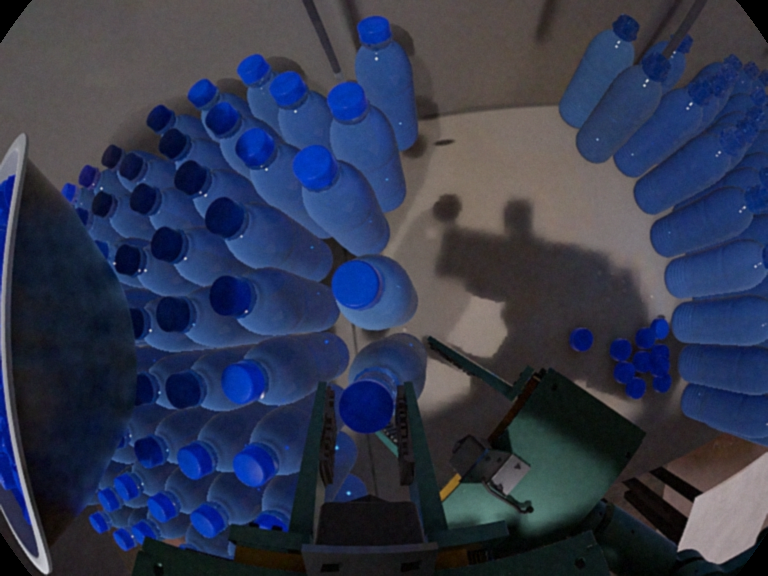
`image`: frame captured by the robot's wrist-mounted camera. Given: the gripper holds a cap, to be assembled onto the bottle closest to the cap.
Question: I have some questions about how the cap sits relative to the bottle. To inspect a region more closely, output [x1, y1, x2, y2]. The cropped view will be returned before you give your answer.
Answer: [310, 360, 410, 460]
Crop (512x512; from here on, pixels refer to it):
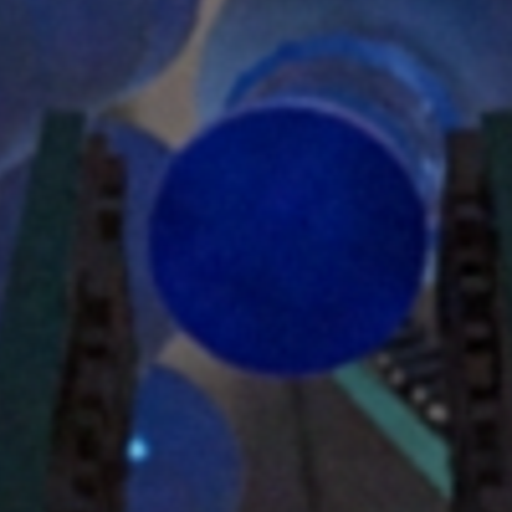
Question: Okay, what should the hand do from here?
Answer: Tilt the cap's tail end 11.4 deg to the left and 8.7 deg toward the bottom of the picture, pivoting on its leading end. Shift the cap 2 mm to the right and 3 mm toward the top of the picture. Then guide it straight on.
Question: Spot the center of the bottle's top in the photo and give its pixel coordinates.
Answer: (316, 191)
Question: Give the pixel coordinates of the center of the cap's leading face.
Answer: (288, 229)
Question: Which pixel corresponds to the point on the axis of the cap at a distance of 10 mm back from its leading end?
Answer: (288, 240)
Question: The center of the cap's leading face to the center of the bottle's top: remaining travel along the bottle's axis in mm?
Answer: 6 mm
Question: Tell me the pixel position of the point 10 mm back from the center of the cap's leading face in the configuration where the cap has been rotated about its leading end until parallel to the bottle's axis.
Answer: (268, 254)
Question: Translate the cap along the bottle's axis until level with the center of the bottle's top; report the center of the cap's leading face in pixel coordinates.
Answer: (299, 214)
